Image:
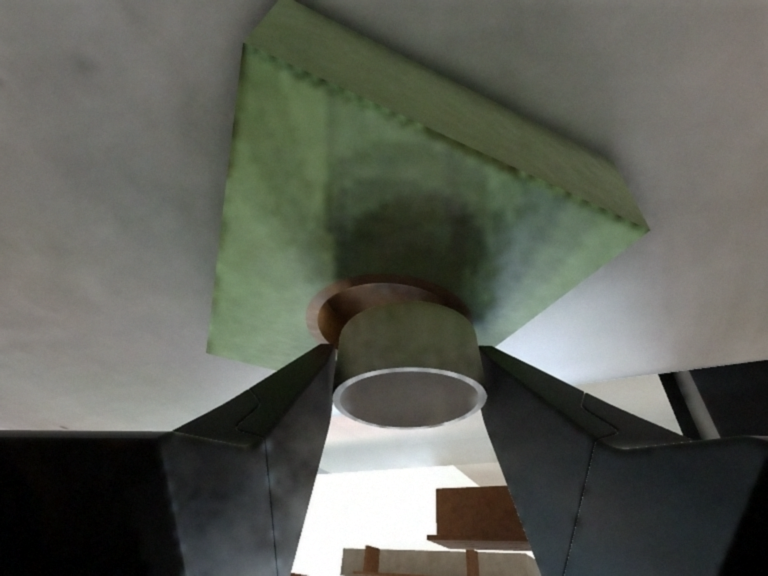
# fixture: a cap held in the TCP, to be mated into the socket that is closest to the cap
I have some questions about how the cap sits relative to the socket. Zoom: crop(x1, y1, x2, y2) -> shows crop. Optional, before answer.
crop(270, 190, 590, 510)
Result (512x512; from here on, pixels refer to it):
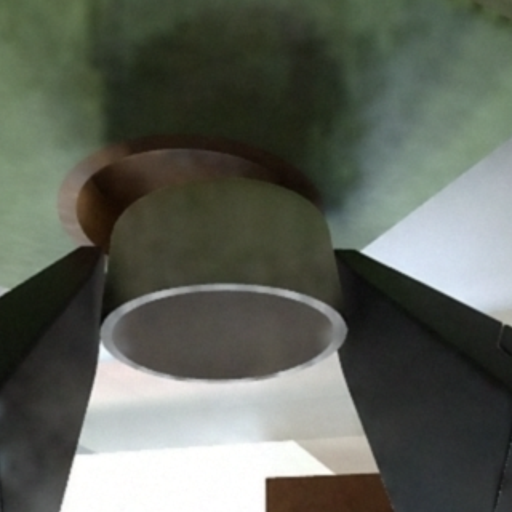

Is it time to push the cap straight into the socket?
No. Swing the cap's back end 3.3° to the left, pivoting on its leading end. Shift the cap 5 mm to the left. Then guide it straight in.

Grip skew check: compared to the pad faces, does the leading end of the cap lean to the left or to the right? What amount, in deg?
1.0° right
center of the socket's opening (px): (190, 224)
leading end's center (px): (219, 235)
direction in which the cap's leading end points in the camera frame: [0.02, -0.78, 0.62]
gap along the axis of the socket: 2 mm
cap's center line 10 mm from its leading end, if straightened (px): (217, 286)
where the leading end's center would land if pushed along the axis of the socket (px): (220, 226)
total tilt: 3.5°
